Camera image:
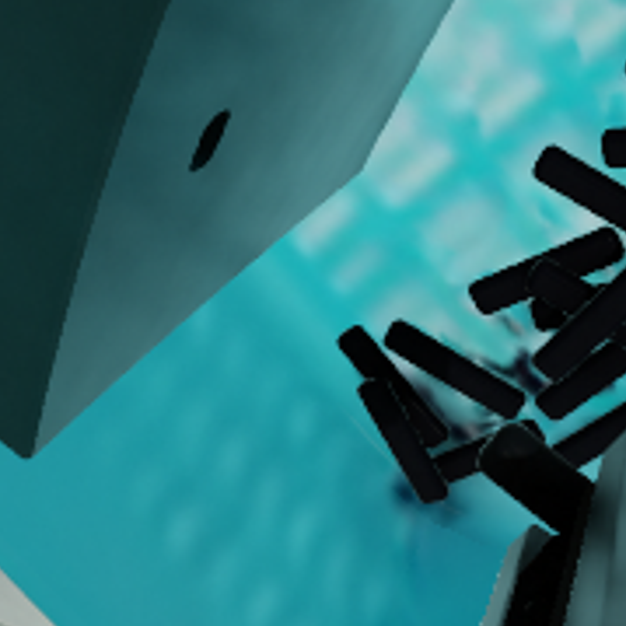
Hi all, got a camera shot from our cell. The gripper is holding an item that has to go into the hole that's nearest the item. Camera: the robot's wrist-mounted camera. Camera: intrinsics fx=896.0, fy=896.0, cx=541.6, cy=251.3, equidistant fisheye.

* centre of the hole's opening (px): (209, 141)
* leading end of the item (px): (489, 438)
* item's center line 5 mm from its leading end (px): (537, 477)
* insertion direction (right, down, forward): [-0.84, -0.54, -0.05]
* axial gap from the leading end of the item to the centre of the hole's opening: 32.9 mm
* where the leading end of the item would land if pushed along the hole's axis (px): (158, 221)
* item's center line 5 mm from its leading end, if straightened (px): (541, 470)
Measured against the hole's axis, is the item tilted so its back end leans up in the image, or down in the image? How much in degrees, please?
down, 8°
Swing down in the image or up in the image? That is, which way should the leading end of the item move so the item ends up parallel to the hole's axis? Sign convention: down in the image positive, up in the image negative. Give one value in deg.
+8
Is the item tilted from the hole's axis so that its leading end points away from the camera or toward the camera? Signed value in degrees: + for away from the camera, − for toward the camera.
+4
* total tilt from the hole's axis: 8°
